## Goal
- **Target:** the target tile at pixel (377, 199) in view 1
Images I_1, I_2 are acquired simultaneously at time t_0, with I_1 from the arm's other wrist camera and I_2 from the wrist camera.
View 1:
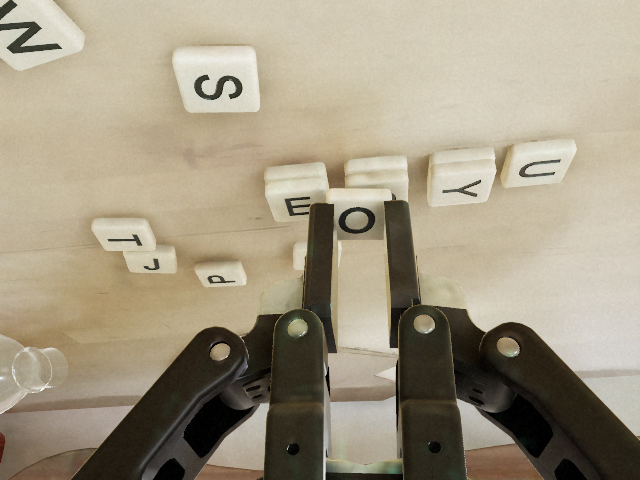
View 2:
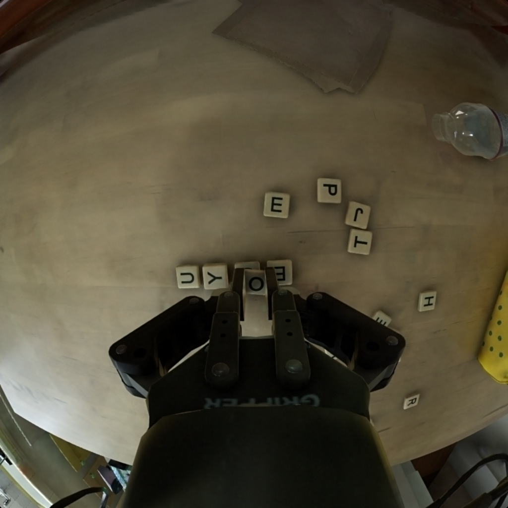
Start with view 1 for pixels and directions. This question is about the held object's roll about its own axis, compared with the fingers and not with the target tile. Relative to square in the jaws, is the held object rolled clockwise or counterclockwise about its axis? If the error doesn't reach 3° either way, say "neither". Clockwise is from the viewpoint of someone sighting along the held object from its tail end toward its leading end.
clockwise
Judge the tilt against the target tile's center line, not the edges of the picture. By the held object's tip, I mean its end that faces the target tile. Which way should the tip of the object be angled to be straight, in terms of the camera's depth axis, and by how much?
Toward the camera, 14°
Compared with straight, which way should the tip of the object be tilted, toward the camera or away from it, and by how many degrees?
Toward the camera, 14°
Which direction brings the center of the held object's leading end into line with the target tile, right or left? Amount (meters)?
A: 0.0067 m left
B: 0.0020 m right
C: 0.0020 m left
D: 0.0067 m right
D
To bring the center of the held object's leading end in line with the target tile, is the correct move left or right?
right
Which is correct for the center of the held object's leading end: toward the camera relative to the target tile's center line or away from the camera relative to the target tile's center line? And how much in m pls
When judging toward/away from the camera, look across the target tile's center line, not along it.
0.0036 m toward
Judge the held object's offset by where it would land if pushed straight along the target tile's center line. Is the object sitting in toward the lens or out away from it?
in
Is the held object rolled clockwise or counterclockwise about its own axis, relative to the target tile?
clockwise
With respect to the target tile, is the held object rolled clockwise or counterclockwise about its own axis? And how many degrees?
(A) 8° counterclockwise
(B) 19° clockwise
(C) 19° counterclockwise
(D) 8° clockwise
D
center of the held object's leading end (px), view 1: [356, 210]
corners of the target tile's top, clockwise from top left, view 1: [344, 186], [409, 180], [407, 211], [349, 217]
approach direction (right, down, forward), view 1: [-0.04, -0.89, 0.45]
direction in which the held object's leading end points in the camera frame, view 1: [-0.01, -0.76, 0.64]
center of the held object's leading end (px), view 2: [256, 280]
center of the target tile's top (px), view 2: [247, 275]
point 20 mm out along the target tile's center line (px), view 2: [245, 281]
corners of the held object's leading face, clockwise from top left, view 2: [244, 268], [270, 270], [267, 292], [242, 290]
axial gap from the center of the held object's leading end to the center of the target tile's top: 0.0052 m
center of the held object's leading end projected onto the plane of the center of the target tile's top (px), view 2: [256, 279]
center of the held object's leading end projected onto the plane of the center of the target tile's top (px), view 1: [355, 195]
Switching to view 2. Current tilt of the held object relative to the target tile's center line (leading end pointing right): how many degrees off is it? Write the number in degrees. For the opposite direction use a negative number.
-1
